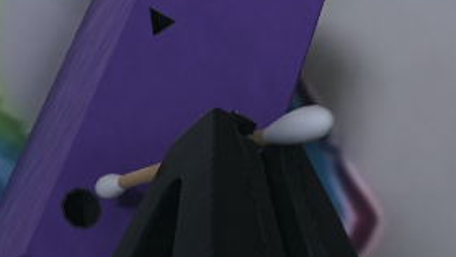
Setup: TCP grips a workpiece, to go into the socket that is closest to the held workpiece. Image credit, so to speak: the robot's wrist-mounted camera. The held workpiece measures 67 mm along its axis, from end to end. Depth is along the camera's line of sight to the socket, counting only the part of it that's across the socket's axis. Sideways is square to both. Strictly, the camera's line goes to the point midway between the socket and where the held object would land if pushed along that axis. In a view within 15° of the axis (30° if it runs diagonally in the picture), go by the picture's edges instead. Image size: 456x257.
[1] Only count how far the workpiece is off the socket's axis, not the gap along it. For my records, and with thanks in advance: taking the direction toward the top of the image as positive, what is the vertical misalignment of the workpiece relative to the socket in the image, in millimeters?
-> +1.2 mm

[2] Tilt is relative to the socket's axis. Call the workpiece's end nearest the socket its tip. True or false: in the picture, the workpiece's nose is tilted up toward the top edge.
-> True

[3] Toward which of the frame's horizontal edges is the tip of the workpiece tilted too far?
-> Toward the top edge

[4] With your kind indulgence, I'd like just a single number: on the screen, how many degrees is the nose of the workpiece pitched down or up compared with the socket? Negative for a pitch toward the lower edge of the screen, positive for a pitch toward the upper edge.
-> +5°

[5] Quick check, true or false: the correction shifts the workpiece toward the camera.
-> True

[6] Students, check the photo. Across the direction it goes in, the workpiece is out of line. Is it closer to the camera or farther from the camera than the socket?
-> Farther

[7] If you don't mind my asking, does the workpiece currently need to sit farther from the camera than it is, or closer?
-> closer
